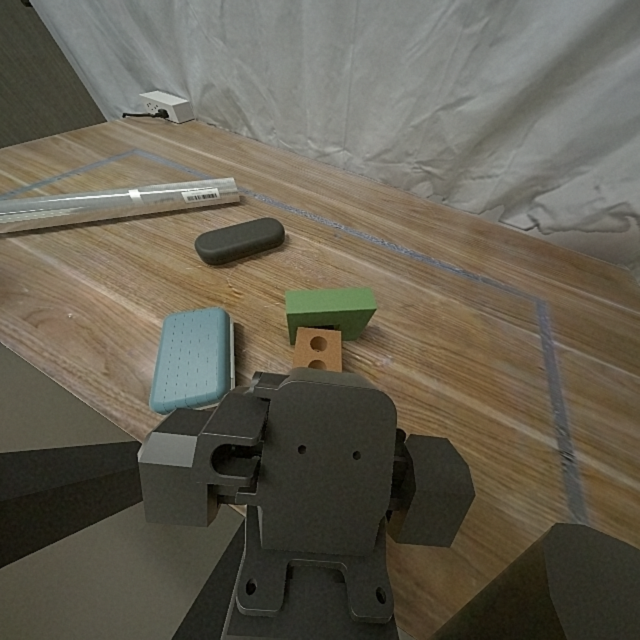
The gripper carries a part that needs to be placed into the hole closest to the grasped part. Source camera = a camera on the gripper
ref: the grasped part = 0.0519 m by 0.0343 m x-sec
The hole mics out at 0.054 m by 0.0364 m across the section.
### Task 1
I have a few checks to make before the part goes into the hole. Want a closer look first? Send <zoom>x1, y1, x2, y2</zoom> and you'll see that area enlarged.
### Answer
<zoom>280, 300, 380, 400</zoom>
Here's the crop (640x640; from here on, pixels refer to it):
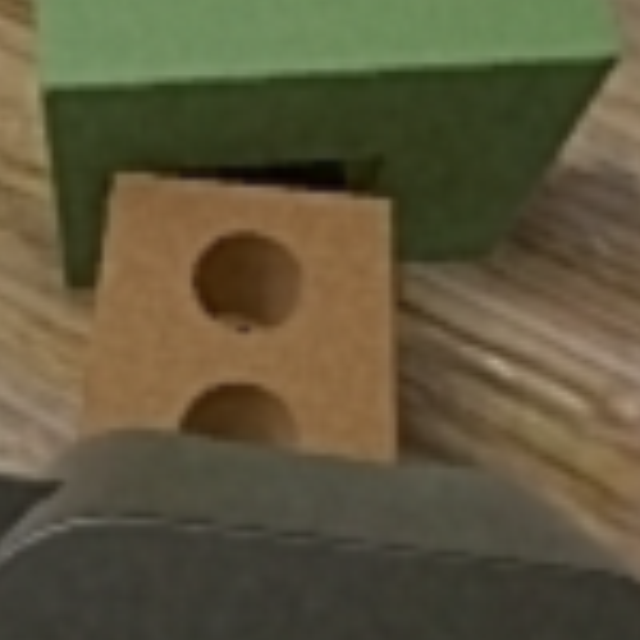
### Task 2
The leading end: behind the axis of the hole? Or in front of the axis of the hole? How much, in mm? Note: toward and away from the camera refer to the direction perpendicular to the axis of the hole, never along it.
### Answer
Unclear from this view: somewhere between 8.0 mm in front and 5.0 mm behind. I'd look again from closer, or from another side.
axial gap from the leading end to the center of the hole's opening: 8.1 mm
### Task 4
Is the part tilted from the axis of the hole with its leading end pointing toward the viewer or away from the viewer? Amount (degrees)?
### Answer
away, 7°
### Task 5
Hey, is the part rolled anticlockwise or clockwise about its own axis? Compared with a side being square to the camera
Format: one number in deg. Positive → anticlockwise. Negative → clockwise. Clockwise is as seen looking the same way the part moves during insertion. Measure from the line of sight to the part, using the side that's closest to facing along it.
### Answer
-4
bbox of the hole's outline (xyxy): [105, 156, 385, 252]
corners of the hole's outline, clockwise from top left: [105, 174], [385, 156], [355, 233], [109, 252]
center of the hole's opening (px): [240, 206]
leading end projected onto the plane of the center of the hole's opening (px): [240, 193]
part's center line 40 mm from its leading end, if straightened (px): [270, 431]
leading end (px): [245, 230]
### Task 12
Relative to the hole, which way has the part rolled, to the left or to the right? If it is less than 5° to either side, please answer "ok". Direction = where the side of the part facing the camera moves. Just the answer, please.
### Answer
ok
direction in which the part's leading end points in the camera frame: [0.05, -0.81, 0.58]
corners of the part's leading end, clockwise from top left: [114, 170], [392, 197], [360, 283], [112, 260]
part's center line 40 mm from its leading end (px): [233, 425]
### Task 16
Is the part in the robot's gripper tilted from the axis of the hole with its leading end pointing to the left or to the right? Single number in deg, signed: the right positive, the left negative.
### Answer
+9
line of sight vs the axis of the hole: 65°
